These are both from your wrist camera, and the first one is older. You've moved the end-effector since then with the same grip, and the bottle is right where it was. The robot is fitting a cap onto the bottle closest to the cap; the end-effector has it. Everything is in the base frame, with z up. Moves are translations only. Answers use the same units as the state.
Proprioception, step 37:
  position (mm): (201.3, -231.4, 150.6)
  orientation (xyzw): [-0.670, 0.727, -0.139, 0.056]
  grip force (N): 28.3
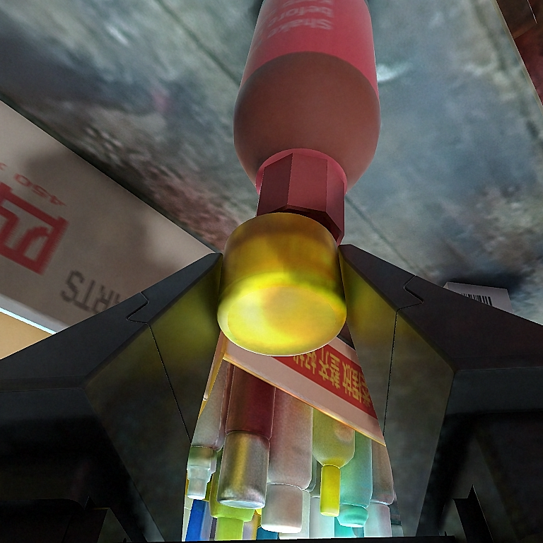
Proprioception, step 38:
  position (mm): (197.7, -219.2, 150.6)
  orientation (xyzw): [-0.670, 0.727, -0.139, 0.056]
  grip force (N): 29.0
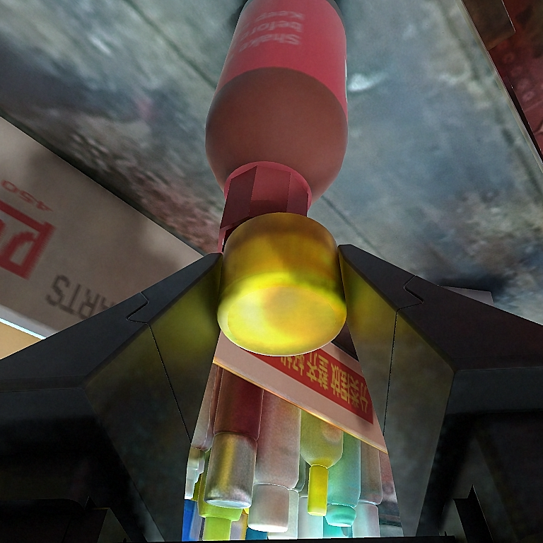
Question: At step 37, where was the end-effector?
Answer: (201.3, -231.4, 150.6)
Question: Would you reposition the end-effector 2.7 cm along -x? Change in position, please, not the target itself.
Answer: (-27.0, 0.0, 0.0)
